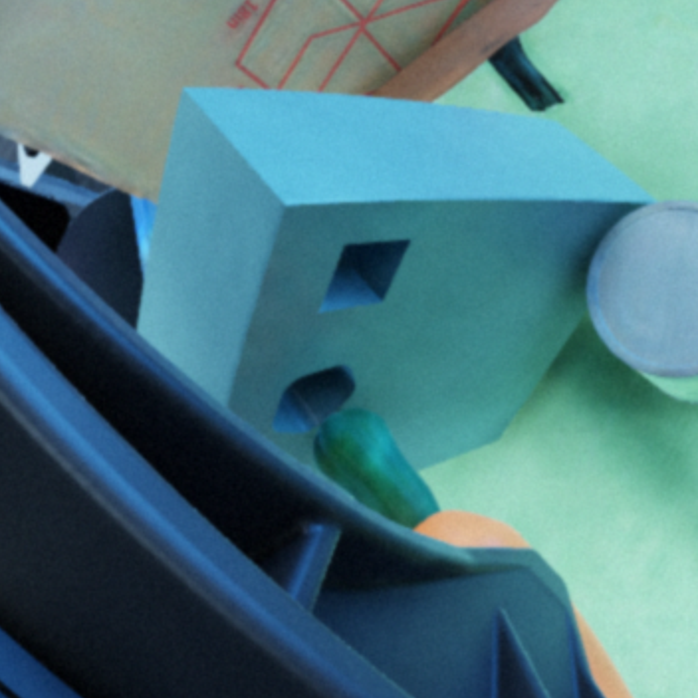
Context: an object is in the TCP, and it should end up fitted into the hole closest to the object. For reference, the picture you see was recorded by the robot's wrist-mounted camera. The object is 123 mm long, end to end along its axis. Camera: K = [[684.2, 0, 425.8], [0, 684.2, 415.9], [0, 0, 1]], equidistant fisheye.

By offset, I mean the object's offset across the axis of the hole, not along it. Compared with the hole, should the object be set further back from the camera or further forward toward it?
Further forward
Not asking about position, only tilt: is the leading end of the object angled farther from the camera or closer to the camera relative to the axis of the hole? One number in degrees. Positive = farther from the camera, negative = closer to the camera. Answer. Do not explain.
-6
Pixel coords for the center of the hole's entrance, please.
x=314, y=400
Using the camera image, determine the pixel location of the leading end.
x=332, y=422
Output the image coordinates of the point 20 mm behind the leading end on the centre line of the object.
x=389, y=491
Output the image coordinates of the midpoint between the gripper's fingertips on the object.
x=481, y=598
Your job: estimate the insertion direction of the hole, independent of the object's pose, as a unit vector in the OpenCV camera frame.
[-0.58, -0.71, 0.39]
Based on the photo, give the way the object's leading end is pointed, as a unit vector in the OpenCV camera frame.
[-0.63, -0.72, 0.29]
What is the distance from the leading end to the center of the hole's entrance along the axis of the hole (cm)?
0.32
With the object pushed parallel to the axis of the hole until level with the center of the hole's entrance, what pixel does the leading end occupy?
x=324, y=411
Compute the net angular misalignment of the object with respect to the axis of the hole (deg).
6
